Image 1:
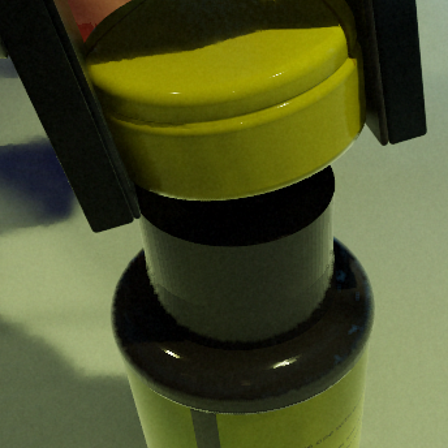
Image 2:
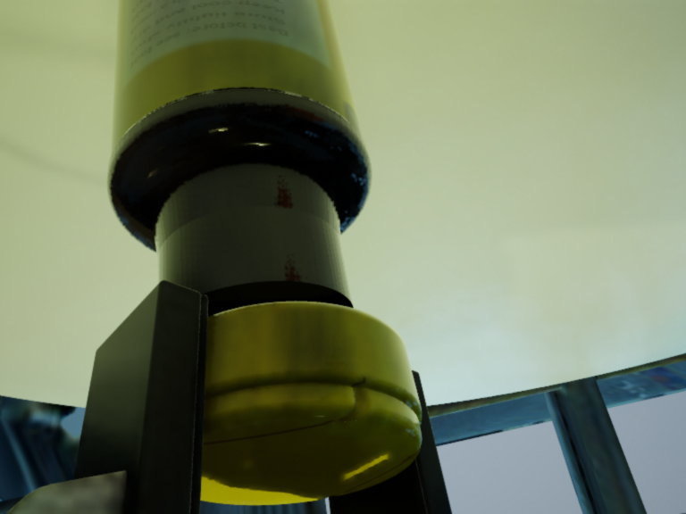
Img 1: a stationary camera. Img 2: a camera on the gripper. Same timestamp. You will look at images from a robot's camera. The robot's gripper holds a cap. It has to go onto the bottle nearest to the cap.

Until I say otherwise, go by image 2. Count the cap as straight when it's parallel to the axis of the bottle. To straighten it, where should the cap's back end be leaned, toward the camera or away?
It should be leaned away from the camera.

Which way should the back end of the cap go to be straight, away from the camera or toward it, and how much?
Away from the camera, 8 degrees.

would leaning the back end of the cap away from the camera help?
yes

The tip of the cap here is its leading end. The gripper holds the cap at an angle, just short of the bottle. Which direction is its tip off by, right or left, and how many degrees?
Right, 3 degrees

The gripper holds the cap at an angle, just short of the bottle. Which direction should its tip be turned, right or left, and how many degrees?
Left, 3 degrees

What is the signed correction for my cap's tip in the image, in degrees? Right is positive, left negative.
-3°

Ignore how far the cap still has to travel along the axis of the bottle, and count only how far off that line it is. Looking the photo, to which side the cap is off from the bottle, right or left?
Right

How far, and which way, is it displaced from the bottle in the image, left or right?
4 mm right

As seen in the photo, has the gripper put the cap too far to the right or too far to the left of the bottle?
It has put it too far to the right.

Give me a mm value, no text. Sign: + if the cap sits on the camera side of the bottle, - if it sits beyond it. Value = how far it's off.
1

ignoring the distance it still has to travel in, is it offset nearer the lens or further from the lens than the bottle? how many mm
nearer the lens, 1 mm

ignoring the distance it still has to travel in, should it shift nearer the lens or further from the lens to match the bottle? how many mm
further from the lens, 1 mm
